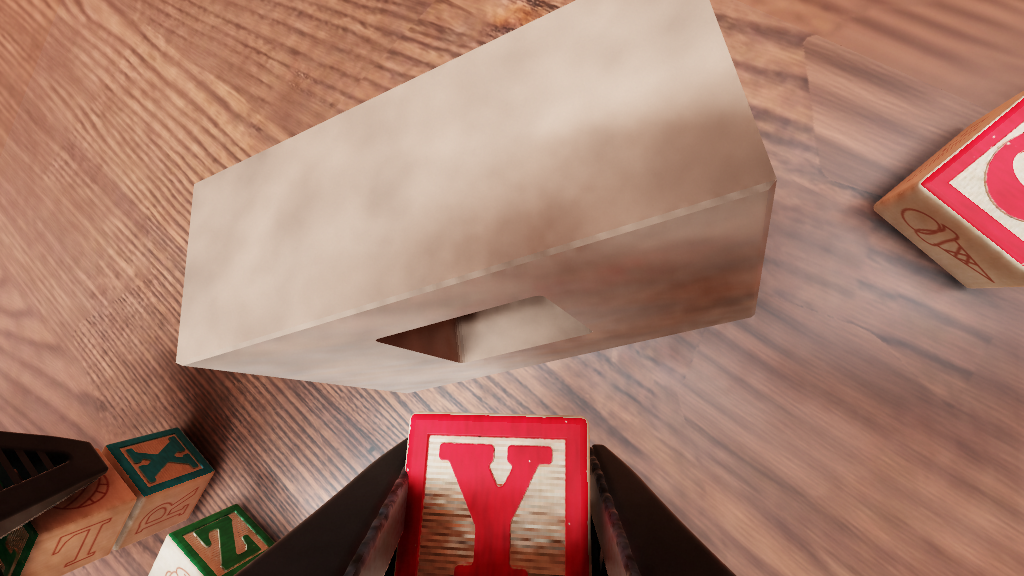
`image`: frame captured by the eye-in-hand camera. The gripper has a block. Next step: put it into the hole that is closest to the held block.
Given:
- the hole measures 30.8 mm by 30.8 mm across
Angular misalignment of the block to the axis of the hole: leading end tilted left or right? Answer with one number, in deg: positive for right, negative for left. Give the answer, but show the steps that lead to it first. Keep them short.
Leading end at [508, 419]
20 mm back along its center line: [504, 535]
If it were straight, that would be at [523, 534]
The difference has a component of 19.3 px left
At about 5.63 px/mm, that's 19.3 / 5.63 = 3.4 mm
Its back end leans asin(3.4 / 20) = 10° that way, so its leading end points right
Answer: 10
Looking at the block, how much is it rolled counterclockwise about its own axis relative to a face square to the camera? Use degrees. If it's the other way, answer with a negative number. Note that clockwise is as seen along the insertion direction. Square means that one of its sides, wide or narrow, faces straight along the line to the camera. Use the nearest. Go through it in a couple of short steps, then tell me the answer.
Across its leading end, its midline runs from [433, 417] to [587, 421]
Square to the camera, that would run from [431, 416] to [586, 422]
So it's rolled about 8° counterclockwise
Answer: 8
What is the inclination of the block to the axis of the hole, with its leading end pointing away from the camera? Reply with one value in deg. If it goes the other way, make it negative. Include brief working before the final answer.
If it were straight, the block would be seen about 85° from end-on
It's seen about 86° from end-on
Its back end leans 86 - 85 = 1° away from the camera, so its leading end points toward the camera
Answer: -1
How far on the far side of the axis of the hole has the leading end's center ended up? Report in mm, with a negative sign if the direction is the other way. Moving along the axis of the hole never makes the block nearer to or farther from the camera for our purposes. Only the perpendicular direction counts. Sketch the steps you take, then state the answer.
Leading end at [508, 419], hole at [493, 336]
Gap along the axis ≈ 14.5 mm
Pushed straight in, it lands at [499, 345]
Its miss has a component of 10.5 px away from the camera
Scale that way ≈ 1.26 px/mm
Offset = 10.5 / 1.26 = 8.3 mm
Answer: 8.3
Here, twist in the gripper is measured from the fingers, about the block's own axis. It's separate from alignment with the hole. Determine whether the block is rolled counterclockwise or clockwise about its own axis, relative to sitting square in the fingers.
counterclockwise
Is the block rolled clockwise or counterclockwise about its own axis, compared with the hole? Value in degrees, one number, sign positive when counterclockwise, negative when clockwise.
-17
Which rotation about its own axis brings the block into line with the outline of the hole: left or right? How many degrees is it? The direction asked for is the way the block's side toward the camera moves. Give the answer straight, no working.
17° left
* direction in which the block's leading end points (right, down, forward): [0.04, -0.94, 0.33]
